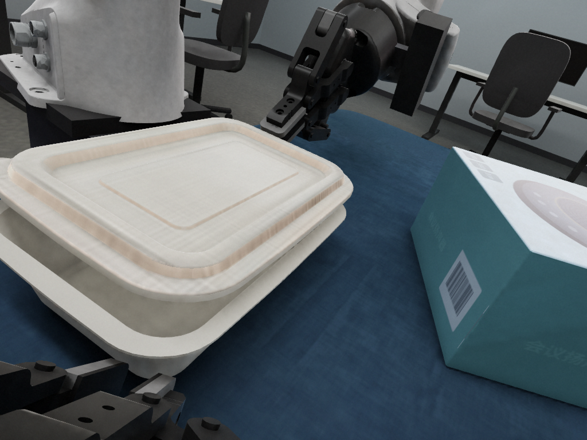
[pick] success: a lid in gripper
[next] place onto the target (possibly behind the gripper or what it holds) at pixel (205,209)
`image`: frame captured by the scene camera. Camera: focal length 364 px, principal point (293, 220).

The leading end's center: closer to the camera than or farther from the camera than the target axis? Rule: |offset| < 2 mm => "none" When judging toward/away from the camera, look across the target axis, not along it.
farther
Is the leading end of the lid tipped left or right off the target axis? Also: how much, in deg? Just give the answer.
left, 0.8°
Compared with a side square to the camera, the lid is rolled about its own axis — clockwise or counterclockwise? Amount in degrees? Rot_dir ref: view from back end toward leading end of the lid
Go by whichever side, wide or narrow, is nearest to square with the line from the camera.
clockwise, 35.1°
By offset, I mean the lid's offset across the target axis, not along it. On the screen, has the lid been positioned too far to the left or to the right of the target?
It has been positioned too far to the right.
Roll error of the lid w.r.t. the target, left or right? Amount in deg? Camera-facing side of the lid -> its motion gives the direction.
left, 0.1°
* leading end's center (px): (215, 180)
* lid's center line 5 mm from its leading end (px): (217, 172)
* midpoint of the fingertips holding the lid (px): (274, 132)
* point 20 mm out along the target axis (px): (210, 178)
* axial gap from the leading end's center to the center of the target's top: 12.7 mm
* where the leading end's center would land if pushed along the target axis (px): (212, 198)
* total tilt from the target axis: 0.8°
